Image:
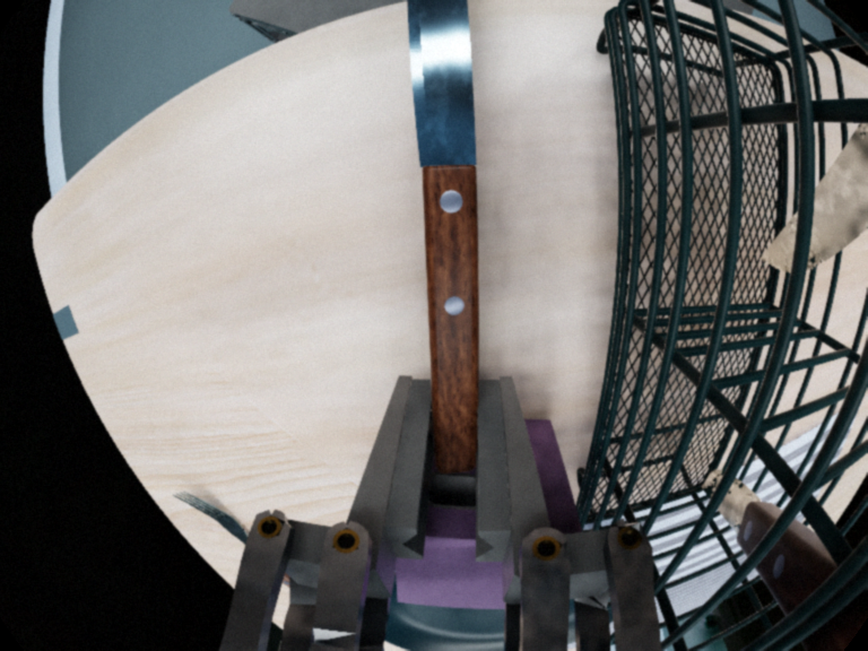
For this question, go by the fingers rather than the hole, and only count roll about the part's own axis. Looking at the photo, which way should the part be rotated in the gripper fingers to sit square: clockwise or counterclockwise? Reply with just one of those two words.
clockwise
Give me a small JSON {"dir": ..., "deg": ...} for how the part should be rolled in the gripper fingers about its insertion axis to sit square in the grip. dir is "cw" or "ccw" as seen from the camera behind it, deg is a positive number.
{"dir": "cw", "deg": 7}
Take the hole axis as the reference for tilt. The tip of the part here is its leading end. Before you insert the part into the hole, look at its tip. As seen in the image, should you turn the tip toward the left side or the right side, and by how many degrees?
The left side, 5 degrees
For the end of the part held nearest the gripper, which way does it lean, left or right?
left
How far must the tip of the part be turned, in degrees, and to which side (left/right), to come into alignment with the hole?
5 degrees, left
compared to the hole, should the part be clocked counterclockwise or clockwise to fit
clockwise
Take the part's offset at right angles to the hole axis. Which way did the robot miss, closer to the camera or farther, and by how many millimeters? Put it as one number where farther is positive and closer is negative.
+11 mm
